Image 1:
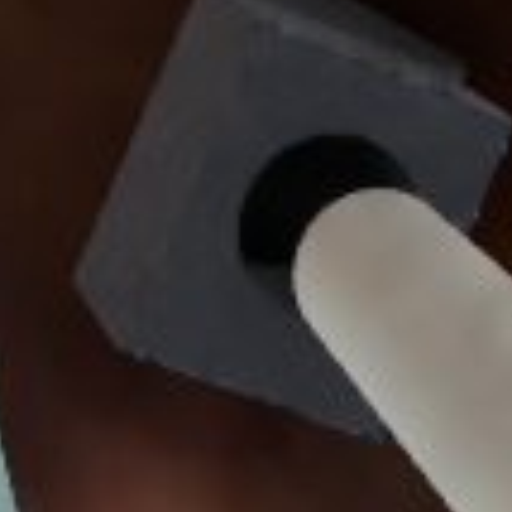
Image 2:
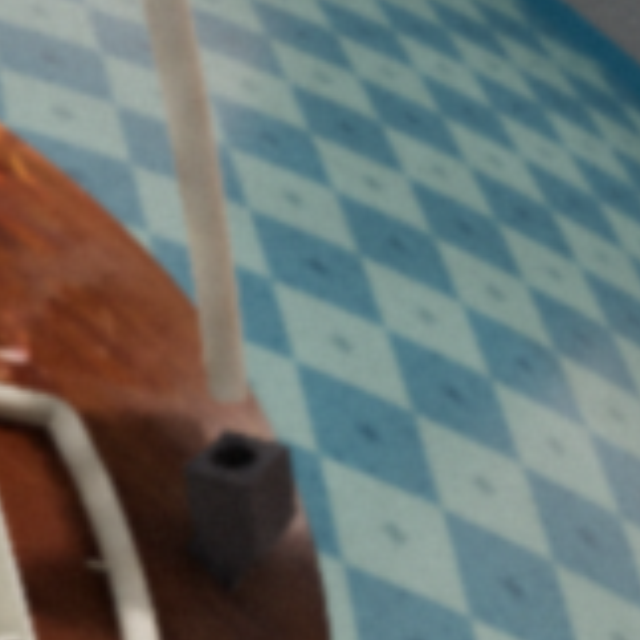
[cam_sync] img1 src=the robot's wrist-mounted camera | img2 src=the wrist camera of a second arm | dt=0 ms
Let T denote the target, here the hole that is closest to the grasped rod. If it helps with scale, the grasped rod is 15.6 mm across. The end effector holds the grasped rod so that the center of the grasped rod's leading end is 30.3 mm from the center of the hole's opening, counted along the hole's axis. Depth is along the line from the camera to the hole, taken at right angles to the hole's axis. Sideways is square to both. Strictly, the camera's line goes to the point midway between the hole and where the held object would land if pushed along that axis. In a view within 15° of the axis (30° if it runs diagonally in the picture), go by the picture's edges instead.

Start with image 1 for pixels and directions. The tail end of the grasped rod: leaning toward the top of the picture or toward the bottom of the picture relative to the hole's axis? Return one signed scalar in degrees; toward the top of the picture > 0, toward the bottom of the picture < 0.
+4
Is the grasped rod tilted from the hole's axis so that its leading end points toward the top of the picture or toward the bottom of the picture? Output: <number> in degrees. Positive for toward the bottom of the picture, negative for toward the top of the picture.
+4
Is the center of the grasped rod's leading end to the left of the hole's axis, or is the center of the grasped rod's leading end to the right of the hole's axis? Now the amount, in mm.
2 mm left
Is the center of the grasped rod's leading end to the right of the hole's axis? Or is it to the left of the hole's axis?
Left
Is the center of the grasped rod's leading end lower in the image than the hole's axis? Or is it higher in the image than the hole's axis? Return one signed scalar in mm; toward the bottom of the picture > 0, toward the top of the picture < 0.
-2
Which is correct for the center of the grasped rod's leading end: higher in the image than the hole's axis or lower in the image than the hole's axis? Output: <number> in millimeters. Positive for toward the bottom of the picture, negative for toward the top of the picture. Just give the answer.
-2
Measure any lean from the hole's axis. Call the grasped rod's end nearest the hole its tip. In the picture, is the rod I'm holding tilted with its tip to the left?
No
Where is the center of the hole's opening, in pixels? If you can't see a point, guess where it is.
[329, 226]
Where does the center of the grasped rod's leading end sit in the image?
[375, 271]
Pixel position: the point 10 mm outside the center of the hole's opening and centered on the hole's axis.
[351, 247]
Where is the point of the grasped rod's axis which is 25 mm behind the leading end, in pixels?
[420, 318]
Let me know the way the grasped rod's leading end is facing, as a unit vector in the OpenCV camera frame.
[-0.28, 0.00, 0.96]
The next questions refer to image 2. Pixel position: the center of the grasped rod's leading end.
[228, 392]
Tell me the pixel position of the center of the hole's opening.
[234, 457]
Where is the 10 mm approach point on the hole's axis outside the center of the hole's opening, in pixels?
[230, 435]
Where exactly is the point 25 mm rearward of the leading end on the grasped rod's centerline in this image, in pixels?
[221, 337]
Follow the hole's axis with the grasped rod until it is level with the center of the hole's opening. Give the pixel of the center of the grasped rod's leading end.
[239, 460]
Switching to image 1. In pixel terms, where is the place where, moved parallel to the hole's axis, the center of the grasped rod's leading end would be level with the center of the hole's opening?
[308, 205]
